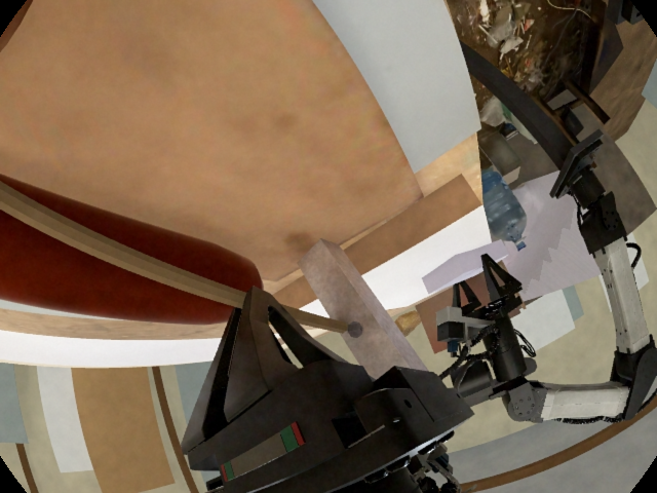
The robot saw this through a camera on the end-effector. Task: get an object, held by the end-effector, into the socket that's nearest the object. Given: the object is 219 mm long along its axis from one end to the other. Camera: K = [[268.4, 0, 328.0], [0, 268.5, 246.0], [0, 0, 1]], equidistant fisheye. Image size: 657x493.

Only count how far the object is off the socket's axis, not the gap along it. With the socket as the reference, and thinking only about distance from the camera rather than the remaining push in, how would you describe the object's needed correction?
Closer to the camera

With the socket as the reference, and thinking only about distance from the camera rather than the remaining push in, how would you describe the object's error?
Further from the camera than the target

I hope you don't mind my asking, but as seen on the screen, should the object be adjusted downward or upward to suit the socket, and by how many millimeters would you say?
Downward, 3.4 mm

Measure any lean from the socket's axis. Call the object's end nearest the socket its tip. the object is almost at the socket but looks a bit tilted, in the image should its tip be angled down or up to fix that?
its tip should be angled up.

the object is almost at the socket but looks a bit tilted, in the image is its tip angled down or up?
its tip is angled down.
